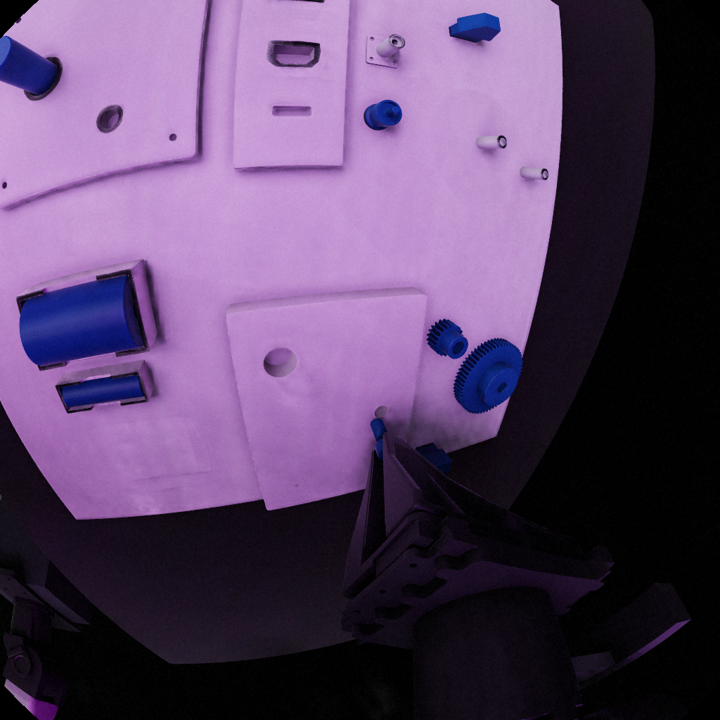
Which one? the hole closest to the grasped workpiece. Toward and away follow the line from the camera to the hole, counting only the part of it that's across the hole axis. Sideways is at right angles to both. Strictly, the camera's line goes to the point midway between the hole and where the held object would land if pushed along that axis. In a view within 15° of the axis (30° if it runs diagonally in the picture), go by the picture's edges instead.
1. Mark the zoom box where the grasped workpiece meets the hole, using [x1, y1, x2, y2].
[320, 370, 420, 470]
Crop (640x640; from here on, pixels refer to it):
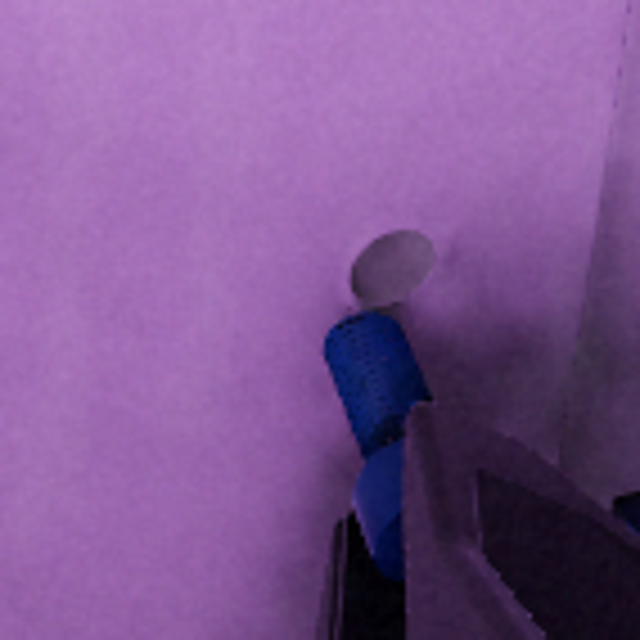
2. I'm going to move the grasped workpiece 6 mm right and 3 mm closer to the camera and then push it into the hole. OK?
Not yet. Swing the grasped workpiece's rear end 7° right and 5° farther from the camera, pivoting on its leading end. Then make that move, and push it straight in.
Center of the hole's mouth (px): [393, 268]
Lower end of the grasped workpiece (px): [363, 341]
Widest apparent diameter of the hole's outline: 91 px
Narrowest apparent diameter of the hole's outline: 64 px
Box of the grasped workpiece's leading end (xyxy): [322, 309, 403, 373]
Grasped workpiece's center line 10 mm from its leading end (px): [389, 407]
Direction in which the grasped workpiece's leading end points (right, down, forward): [-0.21, -0.47, 0.85]
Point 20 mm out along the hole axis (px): [479, 397]
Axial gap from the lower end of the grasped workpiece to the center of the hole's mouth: 3 mm
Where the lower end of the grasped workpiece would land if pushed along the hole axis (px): [350, 320]
